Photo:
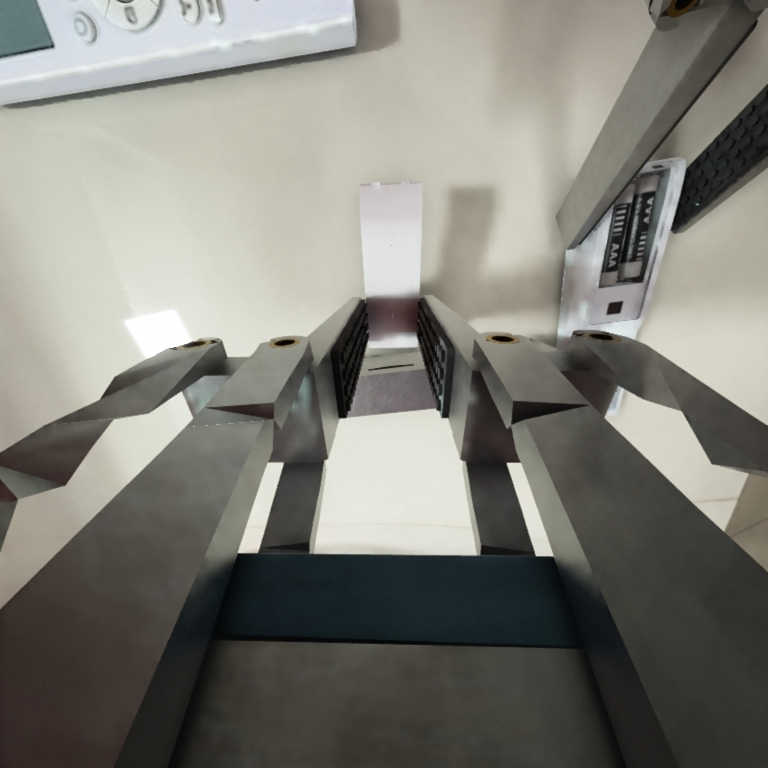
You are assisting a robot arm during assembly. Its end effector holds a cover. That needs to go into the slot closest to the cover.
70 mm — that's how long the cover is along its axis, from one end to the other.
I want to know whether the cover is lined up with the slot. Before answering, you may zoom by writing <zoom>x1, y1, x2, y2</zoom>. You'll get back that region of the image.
<zoom>260, 80, 580, 400</zoom>
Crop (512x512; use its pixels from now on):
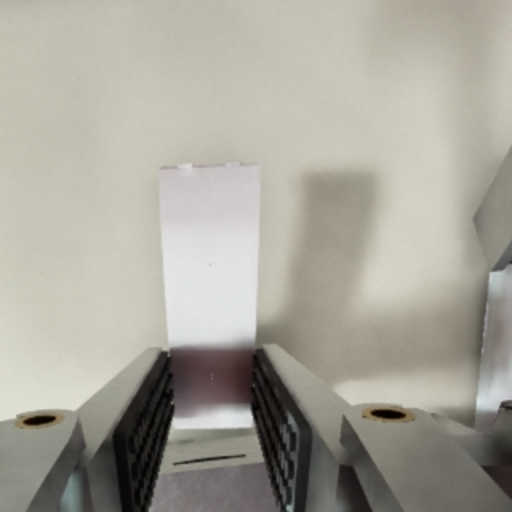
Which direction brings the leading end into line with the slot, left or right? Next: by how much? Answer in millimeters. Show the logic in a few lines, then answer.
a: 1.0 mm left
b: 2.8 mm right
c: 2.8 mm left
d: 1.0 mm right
Leading end at (212, 427), slot at (208, 459)
Gap along the axis ≈ 12.7 mm
Pushed straight in, it lands at (217, 463)
Its miss has a component of 8.0 px right
Scale that way ≈ 2.9 px/mm
Offset = 8.0 / 2.9 = 2.8 mm
Answer: c
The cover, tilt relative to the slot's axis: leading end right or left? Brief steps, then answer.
Leading end at (212, 427)
50 mm back along its center line: (210, 253)
If it were straight, that would be at (190, 256)
The difference has a component of 19.0 px right
At about 3.6 px/mm, that's 19.0 / 3.6 = 5.3 mm
Its rear end leans asin(5.3 / 50) = 6° that way, so its leading end points left
Answer: left
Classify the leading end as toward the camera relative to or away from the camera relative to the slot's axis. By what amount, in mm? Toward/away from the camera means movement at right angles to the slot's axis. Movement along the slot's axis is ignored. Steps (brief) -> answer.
Leading end at (212, 427), slot at (208, 459)
Gap along the axis ≈ 12.7 mm
Pushed straight in, it lands at (217, 463)
Its miss has a component of 5.7 px toward the camera
Scale that way ≈ 0.89 px/mm
Offset = 5.7 / 0.89 = 6.4 mm
Answer: 6.4 mm toward
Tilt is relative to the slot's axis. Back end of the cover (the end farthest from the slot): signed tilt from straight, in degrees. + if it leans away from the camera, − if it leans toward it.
-8°
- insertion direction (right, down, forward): [0.14, 0.92, 0.36]
